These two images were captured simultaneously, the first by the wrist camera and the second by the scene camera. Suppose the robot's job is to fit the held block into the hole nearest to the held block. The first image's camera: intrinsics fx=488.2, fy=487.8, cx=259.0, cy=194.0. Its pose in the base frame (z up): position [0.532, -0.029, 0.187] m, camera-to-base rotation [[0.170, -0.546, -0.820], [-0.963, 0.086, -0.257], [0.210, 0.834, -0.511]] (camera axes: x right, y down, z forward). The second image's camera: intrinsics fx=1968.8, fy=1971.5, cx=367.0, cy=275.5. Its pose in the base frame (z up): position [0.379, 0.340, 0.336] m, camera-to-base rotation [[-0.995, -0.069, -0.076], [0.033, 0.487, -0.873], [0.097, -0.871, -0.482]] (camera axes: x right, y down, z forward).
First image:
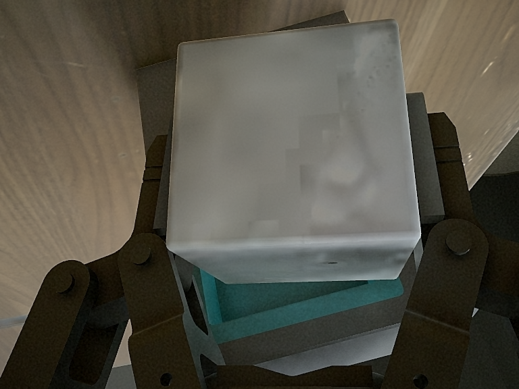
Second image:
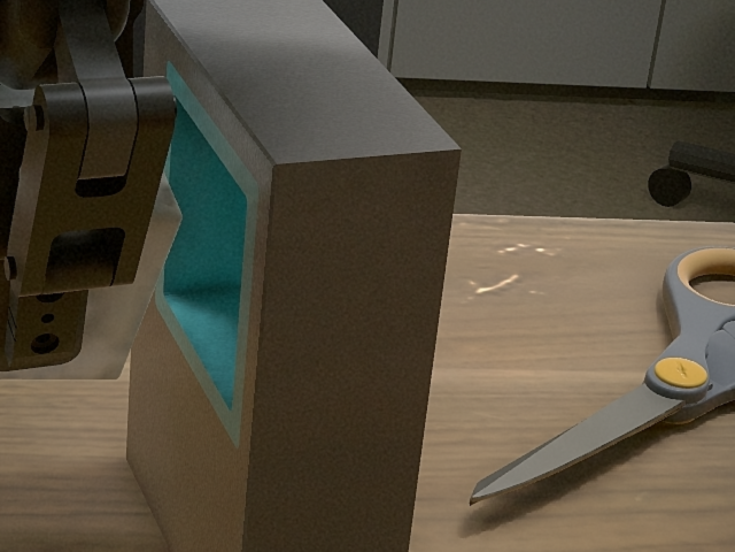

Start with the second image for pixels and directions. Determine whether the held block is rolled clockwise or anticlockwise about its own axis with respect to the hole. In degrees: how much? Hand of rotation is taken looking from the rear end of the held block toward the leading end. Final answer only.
Clockwise, 14°
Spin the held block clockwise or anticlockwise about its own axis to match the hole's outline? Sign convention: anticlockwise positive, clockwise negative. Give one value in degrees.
14
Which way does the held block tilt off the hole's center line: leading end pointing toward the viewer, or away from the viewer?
Away
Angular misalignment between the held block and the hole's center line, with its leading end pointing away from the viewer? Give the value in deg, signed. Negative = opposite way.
8
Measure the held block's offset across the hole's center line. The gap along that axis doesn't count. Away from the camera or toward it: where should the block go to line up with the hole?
Toward it
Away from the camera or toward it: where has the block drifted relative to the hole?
Away from it
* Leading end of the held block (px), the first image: [305, 200]
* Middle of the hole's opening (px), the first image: [273, 228]
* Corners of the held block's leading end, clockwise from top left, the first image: [227, 133], [383, 120], [398, 279], [224, 284]
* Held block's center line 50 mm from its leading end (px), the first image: [287, 135]
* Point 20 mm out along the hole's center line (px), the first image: [265, 201]
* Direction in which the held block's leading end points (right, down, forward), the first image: [0.18, 0.31, 0.93]
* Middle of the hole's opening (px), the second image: [202, 250]
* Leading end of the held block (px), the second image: [121, 226]
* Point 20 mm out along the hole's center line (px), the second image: [121, 258]
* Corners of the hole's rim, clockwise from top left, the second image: [173, 93], [247, 198], [231, 413], [163, 294]
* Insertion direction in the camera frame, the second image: [0.93, -0.10, 0.36]
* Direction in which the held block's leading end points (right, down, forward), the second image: [0.87, 0.03, 0.49]
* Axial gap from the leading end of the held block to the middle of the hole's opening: 16.4 mm
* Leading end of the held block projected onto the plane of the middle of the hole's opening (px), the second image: [186, 220]
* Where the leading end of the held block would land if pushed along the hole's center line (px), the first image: [309, 222]
